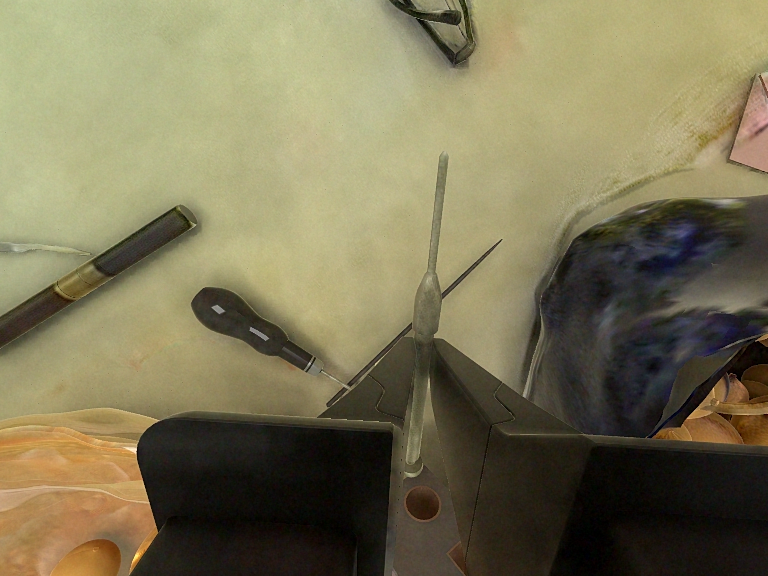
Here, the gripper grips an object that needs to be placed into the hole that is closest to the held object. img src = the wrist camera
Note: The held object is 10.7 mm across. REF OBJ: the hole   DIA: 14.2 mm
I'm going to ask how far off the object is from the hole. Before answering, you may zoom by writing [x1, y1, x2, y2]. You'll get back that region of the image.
[320, 360, 530, 570]
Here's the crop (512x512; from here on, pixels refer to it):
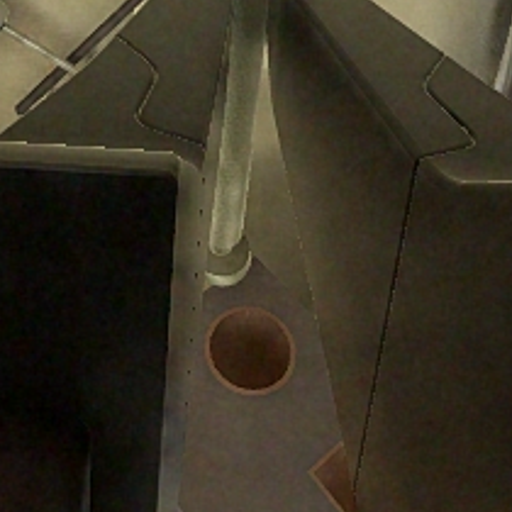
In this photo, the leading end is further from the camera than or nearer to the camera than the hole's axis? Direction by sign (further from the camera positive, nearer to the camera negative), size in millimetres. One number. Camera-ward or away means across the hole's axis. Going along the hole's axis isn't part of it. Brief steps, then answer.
Leading end at [218, 262], hole at [249, 348]
Gap along the axis ≈ 17.3 mm
Pushed straight in, it lands at [219, 334]
Its miss has a component of 11.5 px further from the camera
Scale that way ≈ 5.42 px/mm
Offset = 11.5 / 5.42 = 2.1 mm
Final answer: 2.1
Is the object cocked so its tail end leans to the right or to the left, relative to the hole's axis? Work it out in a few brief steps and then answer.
Leading end at [218, 262]
50 mm back along its center line: [242, 40]
If it were straight, that would be at [215, 11]
The difference has a component of 27.5 px to the right
At about 6.8 px/mm, that's 27.5 / 6.8 = 4.0 mm
Its tail end leans asin(4.0 / 50) = 5° that way, so its leading end points to the left
Final answer: right
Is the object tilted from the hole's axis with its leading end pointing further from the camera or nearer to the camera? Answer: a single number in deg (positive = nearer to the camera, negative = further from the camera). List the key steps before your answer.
If it were straight, the object would be seen about 41° from end-on
It's seen about 34° from end-on
Its tail end leans 41 - 34 = 7° nearer to the camera, so its leading end points further from the camera
Final answer: -7
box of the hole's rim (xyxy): [209, 310, 290, 390]
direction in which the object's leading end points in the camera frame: [-0.03, 0.90, 0.44]
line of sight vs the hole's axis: 37 degrees
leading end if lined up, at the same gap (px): [250, 274]
